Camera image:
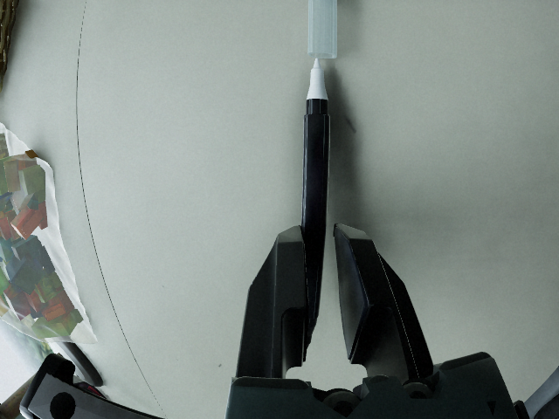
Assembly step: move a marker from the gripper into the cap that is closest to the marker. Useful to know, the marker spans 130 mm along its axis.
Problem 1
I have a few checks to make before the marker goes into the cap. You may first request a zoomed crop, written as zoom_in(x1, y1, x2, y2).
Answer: zoom_in(290, 30, 390, 130)
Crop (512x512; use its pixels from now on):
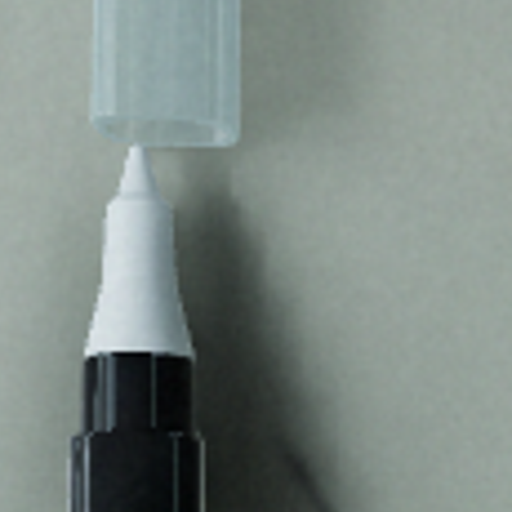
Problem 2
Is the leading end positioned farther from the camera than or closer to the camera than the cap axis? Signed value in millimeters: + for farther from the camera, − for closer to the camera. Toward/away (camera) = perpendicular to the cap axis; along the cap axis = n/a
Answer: 2
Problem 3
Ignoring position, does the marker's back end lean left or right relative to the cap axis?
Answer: Right
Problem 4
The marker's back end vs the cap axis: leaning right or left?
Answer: Right
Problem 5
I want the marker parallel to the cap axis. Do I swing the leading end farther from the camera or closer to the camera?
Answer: Closer
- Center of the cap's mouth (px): (166,132)
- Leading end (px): (138,143)
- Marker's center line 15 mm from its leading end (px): (139,330)
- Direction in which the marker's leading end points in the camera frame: [0.01, -0.97, -0.23]
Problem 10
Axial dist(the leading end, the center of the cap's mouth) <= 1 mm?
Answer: Yes
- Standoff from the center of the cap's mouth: 1 mm
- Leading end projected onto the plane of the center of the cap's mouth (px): (138,136)
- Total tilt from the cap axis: 8.0°
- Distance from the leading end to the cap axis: 3 mm
